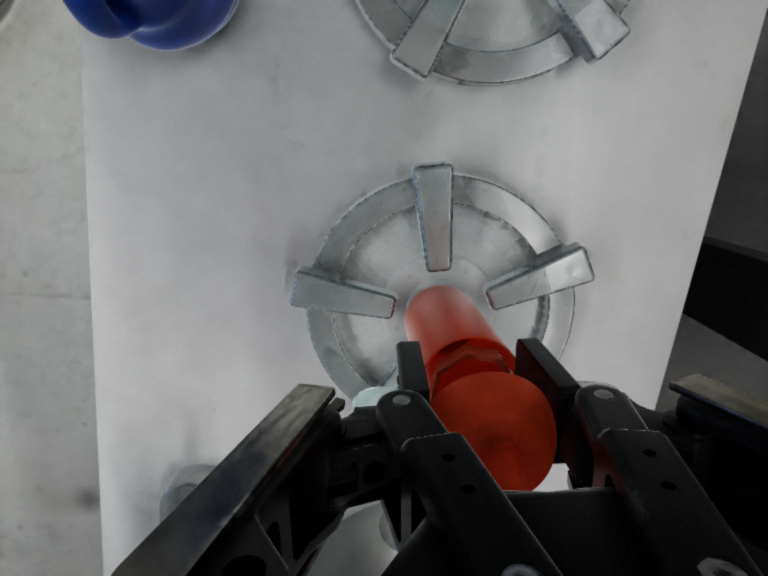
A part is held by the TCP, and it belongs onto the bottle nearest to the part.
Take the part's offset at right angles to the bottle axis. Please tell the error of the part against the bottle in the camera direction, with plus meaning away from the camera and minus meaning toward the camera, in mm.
-6.3 mm

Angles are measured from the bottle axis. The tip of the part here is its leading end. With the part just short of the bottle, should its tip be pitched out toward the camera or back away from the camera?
Back away from the camera

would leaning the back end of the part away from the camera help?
no

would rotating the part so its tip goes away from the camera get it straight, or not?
yes
